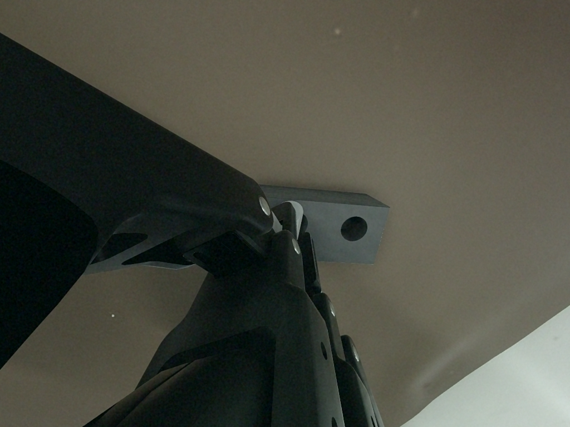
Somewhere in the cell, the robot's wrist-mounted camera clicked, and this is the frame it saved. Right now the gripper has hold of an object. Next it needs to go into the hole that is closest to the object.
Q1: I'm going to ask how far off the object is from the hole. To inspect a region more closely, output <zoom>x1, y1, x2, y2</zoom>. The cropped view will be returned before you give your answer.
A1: <zoom>220, 130, 330, 240</zoom>
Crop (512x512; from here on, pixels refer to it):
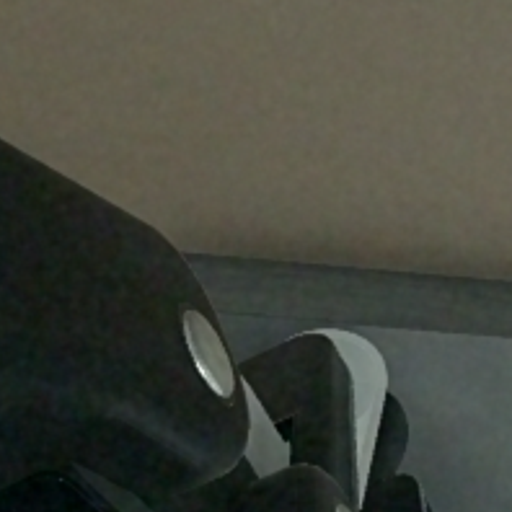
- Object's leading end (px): x=328, y=381
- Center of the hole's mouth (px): x=346, y=440
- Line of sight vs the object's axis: 29 degrees
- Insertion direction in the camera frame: [-0.06, -0.33, 0.94]
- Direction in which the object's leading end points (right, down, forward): [0.16, -0.48, 0.86]
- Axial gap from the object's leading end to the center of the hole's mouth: 3.4 mm
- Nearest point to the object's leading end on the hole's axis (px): x=348, y=450
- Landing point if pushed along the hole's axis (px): x=326, y=373

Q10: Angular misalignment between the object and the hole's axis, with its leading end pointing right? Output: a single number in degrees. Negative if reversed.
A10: 15

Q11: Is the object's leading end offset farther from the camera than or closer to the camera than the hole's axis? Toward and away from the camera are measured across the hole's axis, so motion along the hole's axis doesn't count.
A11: Closer

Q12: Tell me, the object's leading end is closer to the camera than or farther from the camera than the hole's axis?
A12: Closer

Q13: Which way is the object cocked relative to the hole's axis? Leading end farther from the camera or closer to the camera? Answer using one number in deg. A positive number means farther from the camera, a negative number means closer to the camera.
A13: -6

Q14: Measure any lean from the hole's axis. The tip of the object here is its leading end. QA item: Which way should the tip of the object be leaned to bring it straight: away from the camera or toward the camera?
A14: The tip should be leaned 6° away from the camera.
